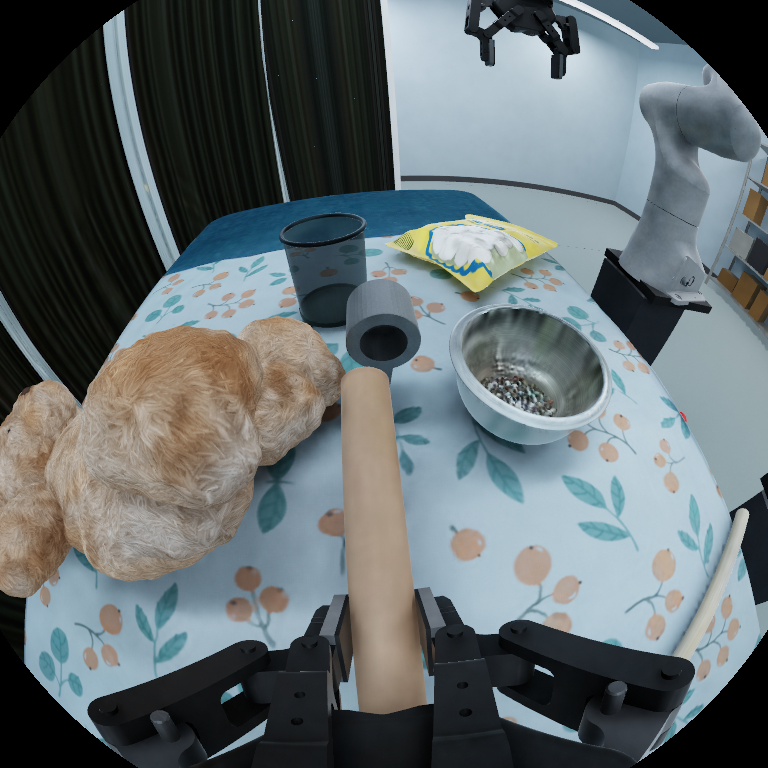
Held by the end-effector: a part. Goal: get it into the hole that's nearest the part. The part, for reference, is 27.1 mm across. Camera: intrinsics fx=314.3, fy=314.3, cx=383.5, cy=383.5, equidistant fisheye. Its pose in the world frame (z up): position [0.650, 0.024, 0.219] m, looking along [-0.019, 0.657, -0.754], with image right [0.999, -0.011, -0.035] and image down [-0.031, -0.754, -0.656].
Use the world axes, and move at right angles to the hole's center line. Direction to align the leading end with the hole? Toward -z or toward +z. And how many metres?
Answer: 0.0021 m -z
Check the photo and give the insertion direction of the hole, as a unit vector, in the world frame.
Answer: [-0.06, 1.00, 0.00]
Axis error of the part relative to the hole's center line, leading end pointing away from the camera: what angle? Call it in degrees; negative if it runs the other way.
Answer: -3
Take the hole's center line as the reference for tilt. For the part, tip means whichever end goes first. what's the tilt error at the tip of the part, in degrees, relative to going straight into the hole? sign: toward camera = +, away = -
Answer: +3°
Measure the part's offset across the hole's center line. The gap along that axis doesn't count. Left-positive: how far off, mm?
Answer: 13.1 mm
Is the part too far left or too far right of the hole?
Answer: left
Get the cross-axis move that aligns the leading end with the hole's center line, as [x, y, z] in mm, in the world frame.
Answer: [13.0, 0.8, -2.1]
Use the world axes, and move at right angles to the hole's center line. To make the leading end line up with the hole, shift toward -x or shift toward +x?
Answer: +x
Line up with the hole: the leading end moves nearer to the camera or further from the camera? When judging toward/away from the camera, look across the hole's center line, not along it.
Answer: Further
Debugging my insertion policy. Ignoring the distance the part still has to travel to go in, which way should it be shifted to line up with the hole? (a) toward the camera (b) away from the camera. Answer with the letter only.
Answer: b
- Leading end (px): (364, 381)
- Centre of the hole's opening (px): (383, 343)
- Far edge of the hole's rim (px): (384, 361)
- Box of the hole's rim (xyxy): [359, 324, 407, 361]
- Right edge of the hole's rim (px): (407, 342)
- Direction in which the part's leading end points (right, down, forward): [-0.09, -0.79, 0.61]
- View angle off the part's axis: 52°
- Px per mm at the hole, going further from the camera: 1.2
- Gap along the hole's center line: 0.0328 m
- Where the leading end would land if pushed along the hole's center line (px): (363, 343)
